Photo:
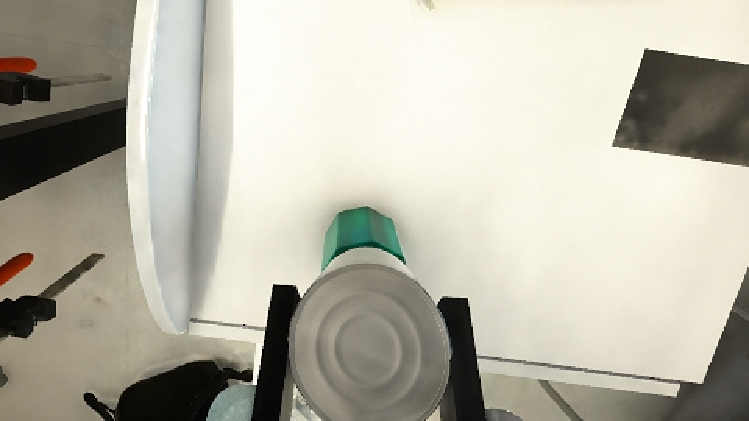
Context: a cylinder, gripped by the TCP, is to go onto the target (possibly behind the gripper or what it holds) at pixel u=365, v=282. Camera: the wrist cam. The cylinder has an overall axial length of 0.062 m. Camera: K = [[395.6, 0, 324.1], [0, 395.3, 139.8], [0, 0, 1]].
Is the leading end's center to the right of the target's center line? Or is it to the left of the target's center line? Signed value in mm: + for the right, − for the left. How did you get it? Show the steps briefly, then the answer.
Leading end at [367, 300], target at [365, 282]
Gap along the axis ≈ 13.0 mm
Pushed straight on, it lands at [365, 282]
Its miss has a component of 0.4 px to the left
Scale that way ≈ 2.24 px/mm
Offset = 0.4 / 2.24 = 0.2 mm
Final answer: -0.2
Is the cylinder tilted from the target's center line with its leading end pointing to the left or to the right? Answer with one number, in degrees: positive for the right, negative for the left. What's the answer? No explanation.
+1
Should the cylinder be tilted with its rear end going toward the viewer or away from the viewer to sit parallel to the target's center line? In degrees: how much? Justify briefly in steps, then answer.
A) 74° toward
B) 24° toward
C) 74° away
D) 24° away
If it were straight, the cylinder would be seen about 35° from end-on
It's seen about 11° from end-on
Its rear end leans 35 - 11 = 24° toward the viewer, so its leading end points away from the viewer
Final answer: D
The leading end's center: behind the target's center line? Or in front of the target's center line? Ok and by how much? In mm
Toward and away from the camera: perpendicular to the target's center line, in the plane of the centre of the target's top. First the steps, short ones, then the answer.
Leading end at [367, 300], target at [365, 282]
Gap along the axis ≈ 13.0 mm
Pushed straight on, it lands at [365, 282]
Its miss has a component of 0.1 px toward the viewer
Scale that way ≈ 2.0 px/mm
Offset = 0.1 / 2.0 = 0.0 mm
Final answer: 0.0 mm
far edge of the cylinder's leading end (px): [372, 356]
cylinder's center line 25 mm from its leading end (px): [367, 315]
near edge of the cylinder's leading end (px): [362, 247]
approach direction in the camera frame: [0.04, -0.22, 0.97]
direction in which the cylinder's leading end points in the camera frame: [0.10, 0.19, 0.98]
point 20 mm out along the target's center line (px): [368, 311]
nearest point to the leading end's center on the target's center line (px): [367, 300]
